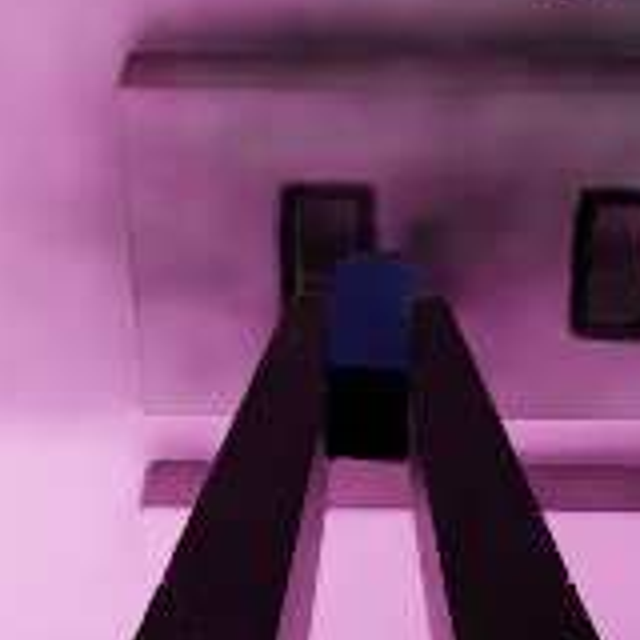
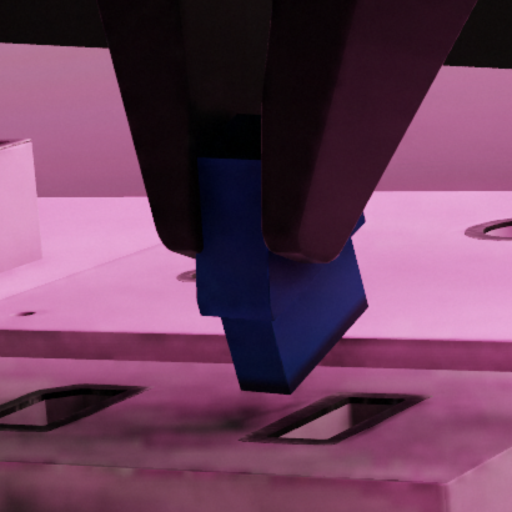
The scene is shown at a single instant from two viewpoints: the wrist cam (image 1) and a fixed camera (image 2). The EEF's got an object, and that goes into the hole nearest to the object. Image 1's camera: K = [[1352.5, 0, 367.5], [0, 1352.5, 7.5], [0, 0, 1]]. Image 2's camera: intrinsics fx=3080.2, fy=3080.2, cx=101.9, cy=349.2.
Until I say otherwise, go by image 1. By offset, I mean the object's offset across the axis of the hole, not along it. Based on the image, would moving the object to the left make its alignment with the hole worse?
No

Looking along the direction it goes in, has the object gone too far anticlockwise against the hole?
No

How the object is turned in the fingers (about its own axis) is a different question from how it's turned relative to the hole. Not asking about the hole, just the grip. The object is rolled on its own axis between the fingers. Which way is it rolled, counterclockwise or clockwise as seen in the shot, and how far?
Clockwise, 5°

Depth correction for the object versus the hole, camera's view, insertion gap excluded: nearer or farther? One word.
nearer

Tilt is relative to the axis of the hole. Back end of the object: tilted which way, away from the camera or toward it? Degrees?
Toward the camera, 20°

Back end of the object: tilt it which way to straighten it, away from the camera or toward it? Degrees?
Away from the camera, 20°
